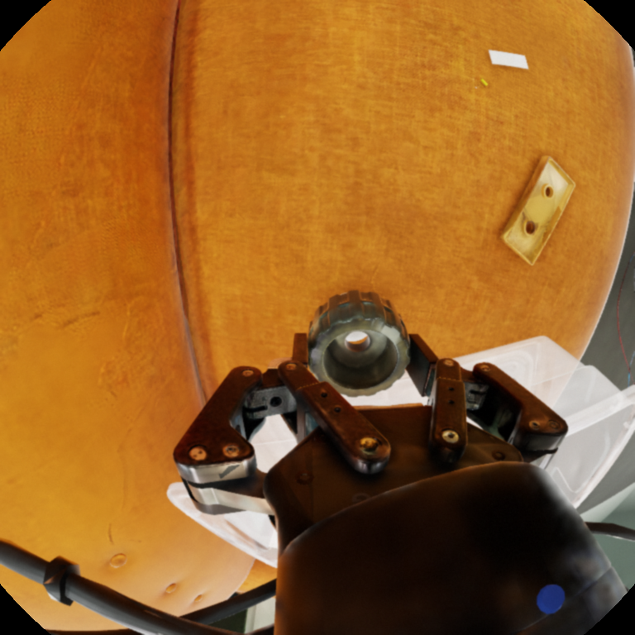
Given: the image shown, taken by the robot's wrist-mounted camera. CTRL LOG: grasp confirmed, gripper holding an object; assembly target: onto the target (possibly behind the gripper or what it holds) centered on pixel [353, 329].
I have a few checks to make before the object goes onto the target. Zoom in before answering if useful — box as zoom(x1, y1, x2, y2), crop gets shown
zoom(270, 240, 430, 400)
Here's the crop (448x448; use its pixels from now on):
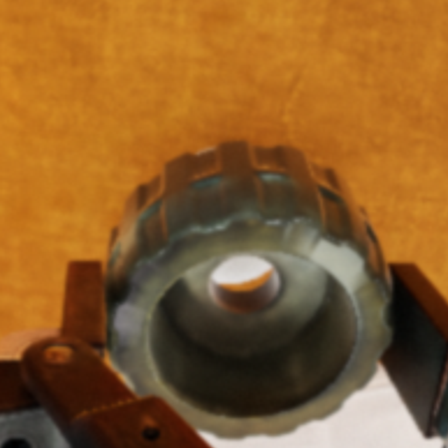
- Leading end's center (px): (241, 261)
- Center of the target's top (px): (232, 250)
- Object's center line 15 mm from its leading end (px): (246, 299)
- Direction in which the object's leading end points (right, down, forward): [0.04, -0.48, 0.87]
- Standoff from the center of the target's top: 15 mm
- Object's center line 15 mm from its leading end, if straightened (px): (247, 299)
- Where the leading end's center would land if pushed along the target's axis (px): (236, 229)

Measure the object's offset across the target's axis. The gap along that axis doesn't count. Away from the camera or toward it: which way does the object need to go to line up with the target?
away

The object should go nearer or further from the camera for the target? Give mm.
Further, 6 mm.
